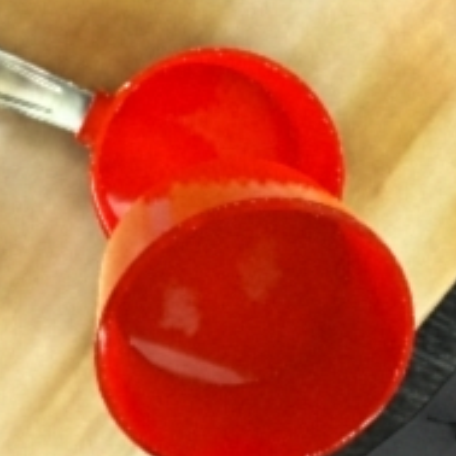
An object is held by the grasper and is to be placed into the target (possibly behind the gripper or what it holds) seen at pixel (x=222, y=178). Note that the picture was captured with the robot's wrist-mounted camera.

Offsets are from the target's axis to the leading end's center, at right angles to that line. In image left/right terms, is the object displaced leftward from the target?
Yes
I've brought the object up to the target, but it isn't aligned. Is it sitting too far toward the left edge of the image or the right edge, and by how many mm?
The left edge, 4.6 mm
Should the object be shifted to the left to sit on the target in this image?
No
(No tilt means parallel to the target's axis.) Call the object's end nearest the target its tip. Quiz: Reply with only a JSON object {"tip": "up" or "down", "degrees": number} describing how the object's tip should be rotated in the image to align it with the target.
{"tip": "down", "degrees": 9}
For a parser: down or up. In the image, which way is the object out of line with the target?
down
